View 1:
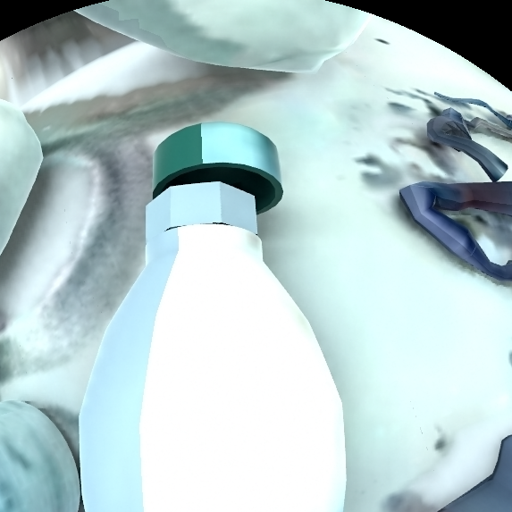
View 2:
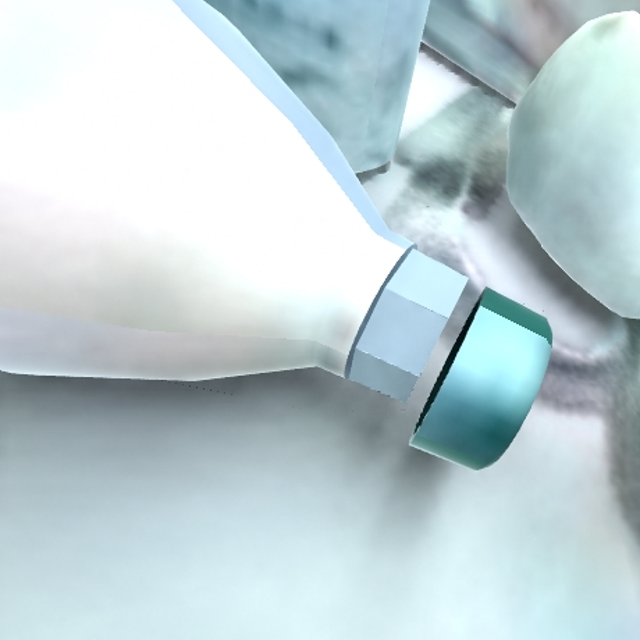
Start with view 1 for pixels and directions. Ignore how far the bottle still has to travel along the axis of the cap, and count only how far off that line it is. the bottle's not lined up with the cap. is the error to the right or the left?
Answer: to the left
